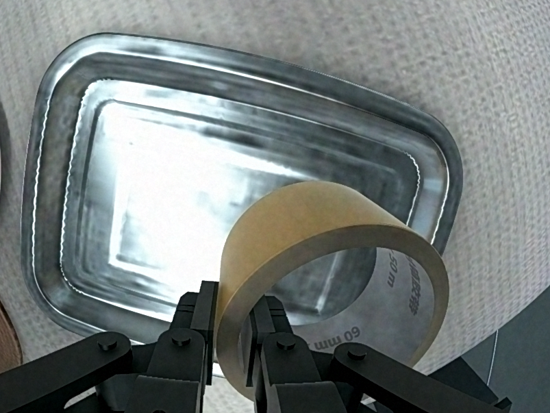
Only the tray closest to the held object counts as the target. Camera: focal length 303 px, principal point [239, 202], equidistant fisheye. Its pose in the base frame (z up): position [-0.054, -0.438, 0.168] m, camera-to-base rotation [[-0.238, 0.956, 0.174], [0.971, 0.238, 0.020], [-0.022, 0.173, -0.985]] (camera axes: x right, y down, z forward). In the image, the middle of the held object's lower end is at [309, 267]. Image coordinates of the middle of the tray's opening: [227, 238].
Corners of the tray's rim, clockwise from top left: [63, 49], [458, 148], [367, 382], [35, 302]
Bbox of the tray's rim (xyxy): [35, 49, 458, 382]
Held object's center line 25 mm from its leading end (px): [322, 294]
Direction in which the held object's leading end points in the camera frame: [-0.03, -0.29, 0.96]
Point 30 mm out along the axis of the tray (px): [222, 259]
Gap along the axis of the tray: 6.9 mm
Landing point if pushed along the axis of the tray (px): [307, 263]
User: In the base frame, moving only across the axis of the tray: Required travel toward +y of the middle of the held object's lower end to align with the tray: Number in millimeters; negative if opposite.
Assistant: -44.4
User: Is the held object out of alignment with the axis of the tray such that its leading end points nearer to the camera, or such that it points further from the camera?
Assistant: Nearer
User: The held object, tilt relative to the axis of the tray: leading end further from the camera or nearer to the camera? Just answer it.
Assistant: Nearer
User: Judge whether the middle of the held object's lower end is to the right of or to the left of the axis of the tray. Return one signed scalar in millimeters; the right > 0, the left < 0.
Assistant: 38.5
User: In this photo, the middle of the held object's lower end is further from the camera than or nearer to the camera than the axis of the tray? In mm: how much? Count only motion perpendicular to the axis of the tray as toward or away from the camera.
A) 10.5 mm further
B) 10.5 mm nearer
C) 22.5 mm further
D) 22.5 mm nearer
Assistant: C
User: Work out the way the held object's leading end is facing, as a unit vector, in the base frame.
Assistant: [-0.10, -0.07, -0.99]
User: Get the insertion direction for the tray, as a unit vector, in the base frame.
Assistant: [0.00, 0.00, -1.00]
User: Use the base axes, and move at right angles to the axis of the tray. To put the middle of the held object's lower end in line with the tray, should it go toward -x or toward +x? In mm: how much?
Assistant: 3.3 mm -x
